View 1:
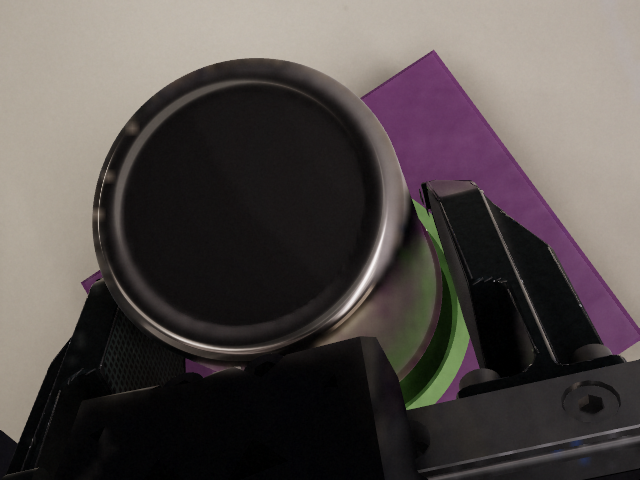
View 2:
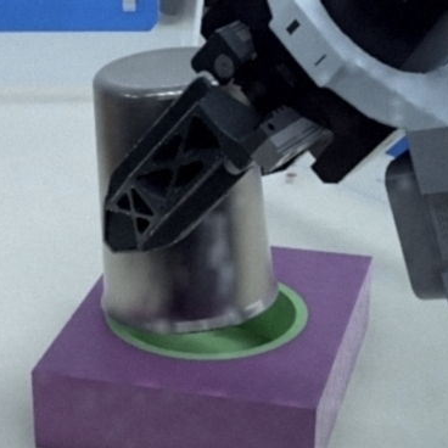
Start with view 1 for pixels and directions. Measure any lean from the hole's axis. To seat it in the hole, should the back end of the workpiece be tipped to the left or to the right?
right

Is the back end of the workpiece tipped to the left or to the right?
left

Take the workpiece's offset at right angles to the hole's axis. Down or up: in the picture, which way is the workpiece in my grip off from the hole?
up

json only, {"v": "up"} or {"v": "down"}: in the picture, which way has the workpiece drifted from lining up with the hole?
{"v": "up"}

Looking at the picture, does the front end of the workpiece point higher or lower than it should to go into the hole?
lower

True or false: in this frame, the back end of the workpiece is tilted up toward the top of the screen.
True

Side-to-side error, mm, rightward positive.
-3.5 mm
